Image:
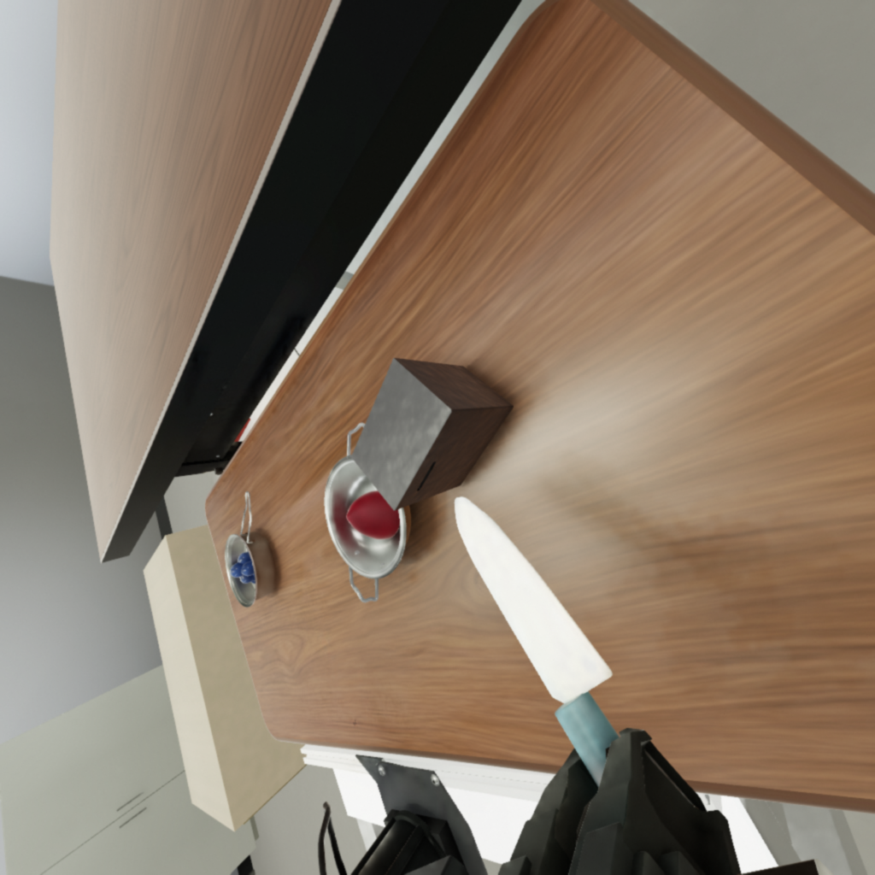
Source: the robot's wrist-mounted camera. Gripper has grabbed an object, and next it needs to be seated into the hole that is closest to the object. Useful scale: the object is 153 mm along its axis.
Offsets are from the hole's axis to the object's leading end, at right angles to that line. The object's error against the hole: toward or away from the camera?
Toward
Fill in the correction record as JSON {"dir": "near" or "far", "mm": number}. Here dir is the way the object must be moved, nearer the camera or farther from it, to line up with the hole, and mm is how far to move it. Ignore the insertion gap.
{"dir": "far", "mm": 15}
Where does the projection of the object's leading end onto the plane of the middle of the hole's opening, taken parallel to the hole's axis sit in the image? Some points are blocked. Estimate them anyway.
[423, 463]
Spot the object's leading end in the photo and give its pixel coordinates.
[456, 498]
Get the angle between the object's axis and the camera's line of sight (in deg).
61°
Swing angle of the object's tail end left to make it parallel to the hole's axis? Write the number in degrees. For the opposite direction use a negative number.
-10
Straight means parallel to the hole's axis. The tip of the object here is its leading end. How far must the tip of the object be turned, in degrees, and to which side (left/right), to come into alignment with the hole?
10 degrees, left
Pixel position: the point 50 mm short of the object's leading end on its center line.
[518, 596]
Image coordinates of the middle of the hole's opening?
[426, 476]
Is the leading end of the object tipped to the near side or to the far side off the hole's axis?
far side
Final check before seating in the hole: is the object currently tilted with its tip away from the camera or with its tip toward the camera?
It is tilted with its tip 13° away from the camera.
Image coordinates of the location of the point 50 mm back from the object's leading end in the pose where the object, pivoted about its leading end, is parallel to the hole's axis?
[536, 583]
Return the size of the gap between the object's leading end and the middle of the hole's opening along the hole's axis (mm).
25 mm
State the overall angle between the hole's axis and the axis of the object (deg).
16°
